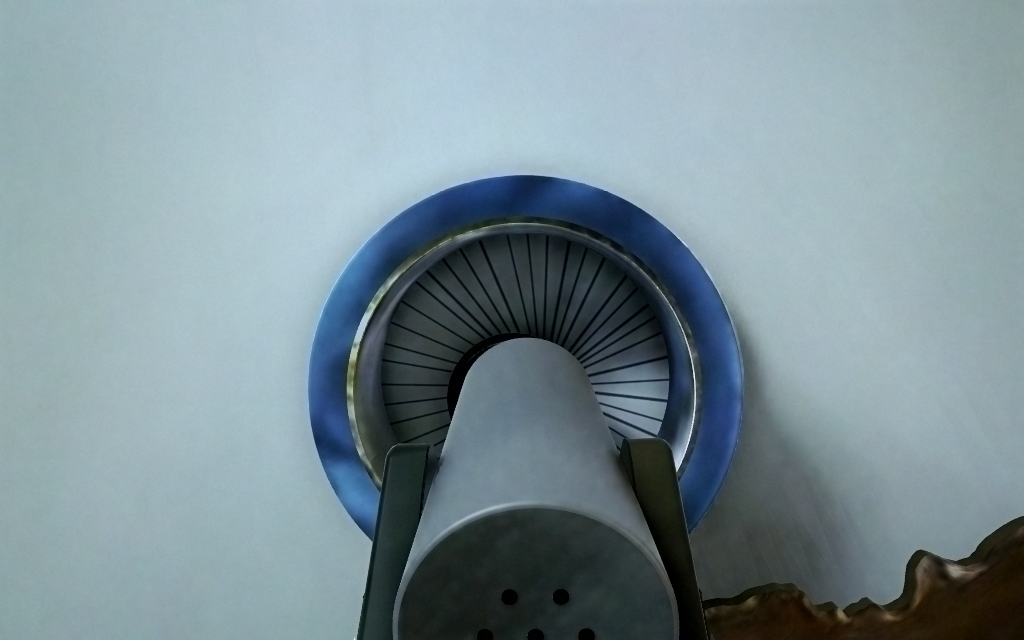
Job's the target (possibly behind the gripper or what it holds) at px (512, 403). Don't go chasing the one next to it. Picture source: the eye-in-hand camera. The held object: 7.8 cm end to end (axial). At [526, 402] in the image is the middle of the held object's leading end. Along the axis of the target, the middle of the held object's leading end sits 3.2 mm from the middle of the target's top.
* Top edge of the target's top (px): [512, 342]
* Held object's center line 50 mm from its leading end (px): [530, 507]
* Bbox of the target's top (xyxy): [451, 343, 572, 463]
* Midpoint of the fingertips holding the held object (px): [531, 465]
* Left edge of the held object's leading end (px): [460, 402]
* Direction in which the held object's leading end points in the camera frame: [0.01, -0.19, 0.98]
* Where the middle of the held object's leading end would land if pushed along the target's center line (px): [527, 399]
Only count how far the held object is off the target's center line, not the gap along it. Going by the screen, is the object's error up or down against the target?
The error is up on the screen.
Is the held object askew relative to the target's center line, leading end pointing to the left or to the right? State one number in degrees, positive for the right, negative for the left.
-1
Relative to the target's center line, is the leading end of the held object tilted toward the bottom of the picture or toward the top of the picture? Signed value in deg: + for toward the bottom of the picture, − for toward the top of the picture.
-8
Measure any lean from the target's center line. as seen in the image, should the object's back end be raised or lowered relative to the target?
it should be raised.
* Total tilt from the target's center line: 8°
